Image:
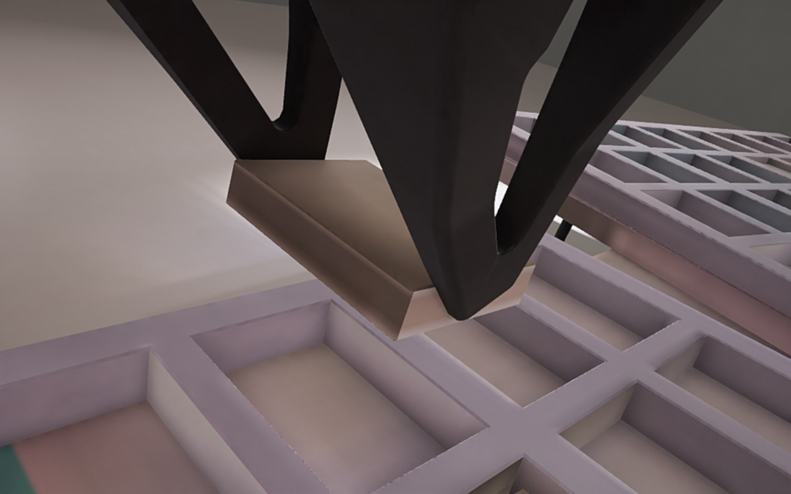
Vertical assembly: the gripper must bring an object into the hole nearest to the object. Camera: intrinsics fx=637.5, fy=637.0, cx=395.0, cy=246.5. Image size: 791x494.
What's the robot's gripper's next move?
Swing the object's top 4 degrees left, pivoting on its bottom. Shift the object 2.1 mm toward the camera. Then slide it straight in.
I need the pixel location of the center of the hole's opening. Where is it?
(336, 381)
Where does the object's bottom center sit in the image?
(370, 253)
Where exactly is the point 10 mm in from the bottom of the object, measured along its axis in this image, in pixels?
(384, 210)
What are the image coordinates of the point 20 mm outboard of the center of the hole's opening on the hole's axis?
(353, 305)
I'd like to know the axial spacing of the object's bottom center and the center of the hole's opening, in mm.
31.5
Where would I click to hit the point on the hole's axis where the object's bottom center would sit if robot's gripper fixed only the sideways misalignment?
(363, 257)
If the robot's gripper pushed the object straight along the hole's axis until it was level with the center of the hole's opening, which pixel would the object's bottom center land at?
(343, 376)
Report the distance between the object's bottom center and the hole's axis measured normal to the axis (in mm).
2.5
